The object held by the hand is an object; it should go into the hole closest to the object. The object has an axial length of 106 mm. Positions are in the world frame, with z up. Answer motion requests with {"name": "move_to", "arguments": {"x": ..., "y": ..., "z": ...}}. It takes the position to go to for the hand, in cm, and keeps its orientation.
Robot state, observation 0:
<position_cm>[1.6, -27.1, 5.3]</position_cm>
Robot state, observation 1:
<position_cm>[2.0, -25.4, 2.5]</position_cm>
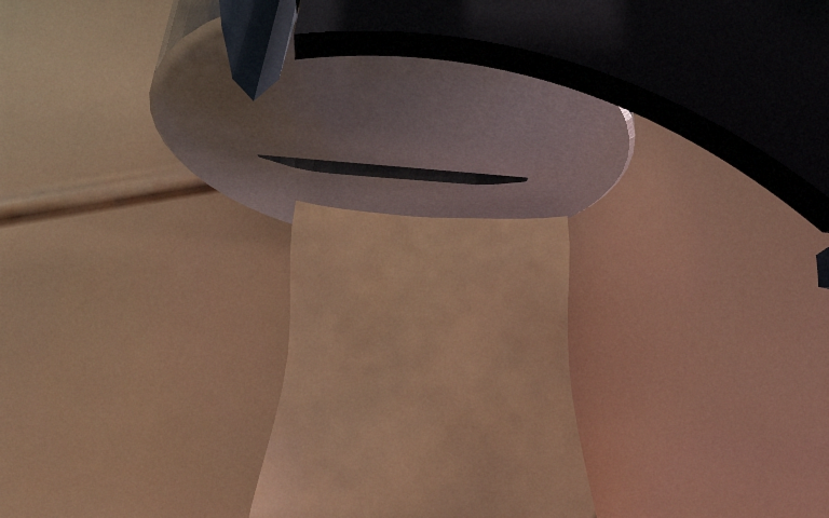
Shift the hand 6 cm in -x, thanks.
{"name": "move_to", "arguments": {"x": -4.0, "y": -25.4, "z": 2.5}}
